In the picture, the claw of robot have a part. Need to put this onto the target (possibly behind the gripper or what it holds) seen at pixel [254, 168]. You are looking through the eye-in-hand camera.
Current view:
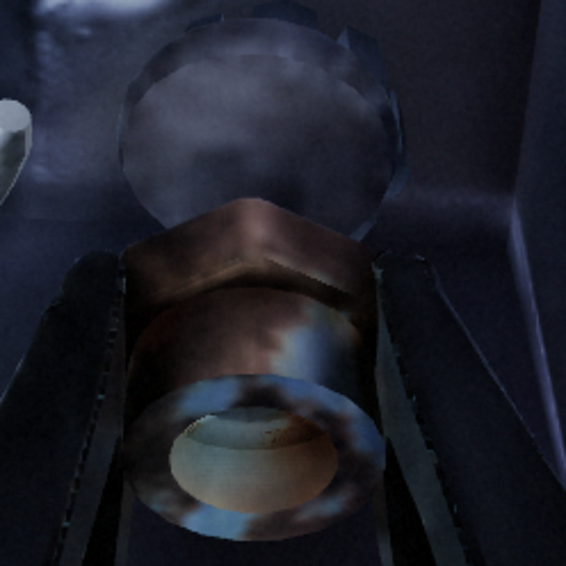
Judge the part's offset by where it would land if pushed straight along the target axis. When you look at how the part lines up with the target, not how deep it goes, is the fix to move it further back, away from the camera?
No
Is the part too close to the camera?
No.
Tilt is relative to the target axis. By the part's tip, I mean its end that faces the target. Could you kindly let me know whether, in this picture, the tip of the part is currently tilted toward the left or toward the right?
The tip is tilted toward the left.
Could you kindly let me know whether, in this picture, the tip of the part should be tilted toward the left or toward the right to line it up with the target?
The tip should be tilted toward the right.
